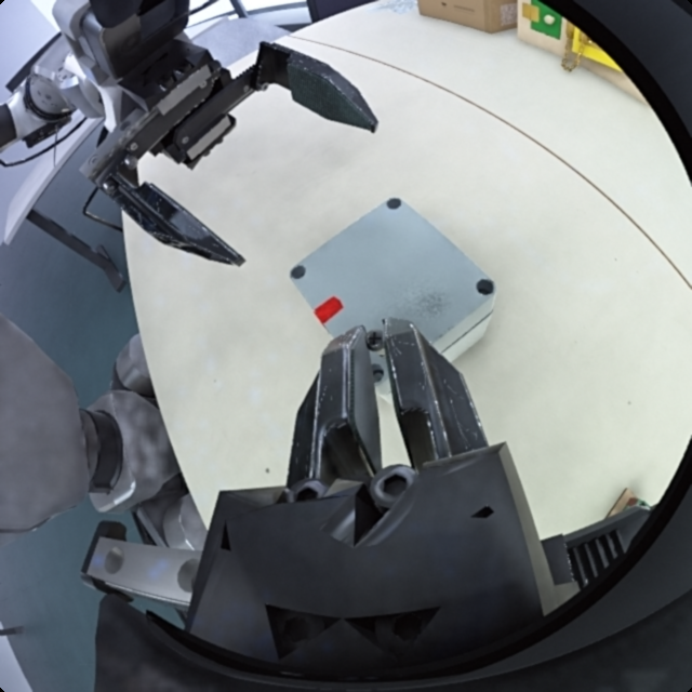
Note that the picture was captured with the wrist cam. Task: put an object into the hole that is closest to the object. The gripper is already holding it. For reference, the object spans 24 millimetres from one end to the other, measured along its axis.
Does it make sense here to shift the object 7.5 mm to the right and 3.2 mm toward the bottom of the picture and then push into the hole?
Not yet. That move goes the wrong way. Tilt the object's back end 5° toward the top of the picture, pivoting on its lower end. Shift the object 7.5 mm to the left and 3.2 mm toward the bottom of the picture. Then slide it straight in.
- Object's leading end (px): (385, 353)
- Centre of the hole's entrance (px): (374, 373)
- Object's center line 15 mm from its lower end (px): (379, 345)
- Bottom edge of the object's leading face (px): (385, 359)
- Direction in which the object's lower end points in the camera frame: [0.25, 0.22, 0.94]
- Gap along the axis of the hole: 16.3 mm
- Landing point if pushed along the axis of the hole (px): (391, 364)
